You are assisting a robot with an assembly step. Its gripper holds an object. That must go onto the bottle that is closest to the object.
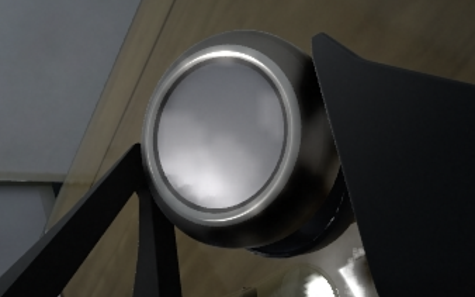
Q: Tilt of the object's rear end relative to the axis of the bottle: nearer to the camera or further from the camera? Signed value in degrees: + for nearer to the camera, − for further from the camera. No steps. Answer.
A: +15
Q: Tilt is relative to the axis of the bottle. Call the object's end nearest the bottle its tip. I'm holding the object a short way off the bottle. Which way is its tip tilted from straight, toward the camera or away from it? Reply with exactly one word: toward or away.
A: away
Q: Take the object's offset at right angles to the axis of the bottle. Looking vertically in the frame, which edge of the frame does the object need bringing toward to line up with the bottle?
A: The bottom edge
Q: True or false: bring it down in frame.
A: True
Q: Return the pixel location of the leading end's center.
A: (234, 138)
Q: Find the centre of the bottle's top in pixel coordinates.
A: (264, 164)
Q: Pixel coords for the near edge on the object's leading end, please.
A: (343, 151)
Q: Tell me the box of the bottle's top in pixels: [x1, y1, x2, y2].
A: [205, 76, 351, 259]
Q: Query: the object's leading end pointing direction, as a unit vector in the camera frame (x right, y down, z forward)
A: [0.52, 0.12, 0.84]
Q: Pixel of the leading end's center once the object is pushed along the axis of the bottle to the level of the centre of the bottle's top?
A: (263, 143)
